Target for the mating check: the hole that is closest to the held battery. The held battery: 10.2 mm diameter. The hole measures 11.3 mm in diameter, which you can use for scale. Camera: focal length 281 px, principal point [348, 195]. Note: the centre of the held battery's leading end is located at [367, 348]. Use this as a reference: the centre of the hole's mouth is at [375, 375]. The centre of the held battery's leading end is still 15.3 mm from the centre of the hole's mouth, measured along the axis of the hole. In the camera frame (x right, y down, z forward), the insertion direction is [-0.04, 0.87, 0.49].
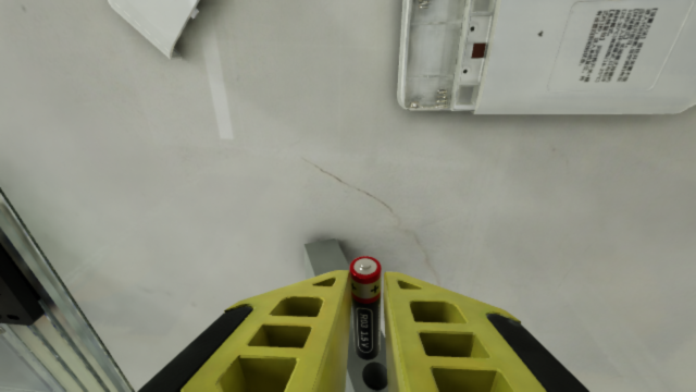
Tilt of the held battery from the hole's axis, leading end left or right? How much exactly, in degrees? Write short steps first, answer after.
Leading end at [367, 348]
30 mm back along its center line: [366, 295]
If it were straight, that would be at [374, 295]
The difference has a component of 7.9 px left
At about 2.95 px/mm, that's 7.9 / 2.95 = 2.7 mm
Its back end leans asin(2.7 / 30) = 5° that way, so its leading end points right
So: Right, 5°

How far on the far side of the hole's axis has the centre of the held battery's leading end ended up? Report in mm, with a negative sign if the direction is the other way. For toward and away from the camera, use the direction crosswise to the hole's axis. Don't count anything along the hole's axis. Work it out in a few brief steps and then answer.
Leading end at [367, 348], hole at [375, 375]
Gap along the axis ≈ 15.3 mm
Pushed straight in, it lands at [364, 370]
Its miss has a component of 2.7 px away from the camera
Scale that way ≈ 2.45 px/mm
Offset = 2.7 / 2.45 = 1.1 mm
So: 1.1

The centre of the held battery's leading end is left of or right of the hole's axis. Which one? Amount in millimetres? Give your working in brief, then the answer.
Leading end at [367, 348], hole at [375, 375]
Gap along the axis ≈ 15.3 mm
Pushed straight in, it lands at [364, 370]
Its miss has a component of 12.1 px left
Scale that way ≈ 2.44 px/mm
Offset = 12.1 / 2.44 = 5.0 mm
So: Left, 5.0 mm

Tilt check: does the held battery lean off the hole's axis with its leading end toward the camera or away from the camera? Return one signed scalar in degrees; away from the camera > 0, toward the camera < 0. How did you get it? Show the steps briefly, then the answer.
If it were straight, the held battery would be seen about 32° from end-on
It's seen about 32° from end-on
Its back end leans 32 - 32 = 0°
So: 0

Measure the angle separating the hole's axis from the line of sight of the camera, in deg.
29°

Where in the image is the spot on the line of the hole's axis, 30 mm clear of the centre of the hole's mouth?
[383, 329]
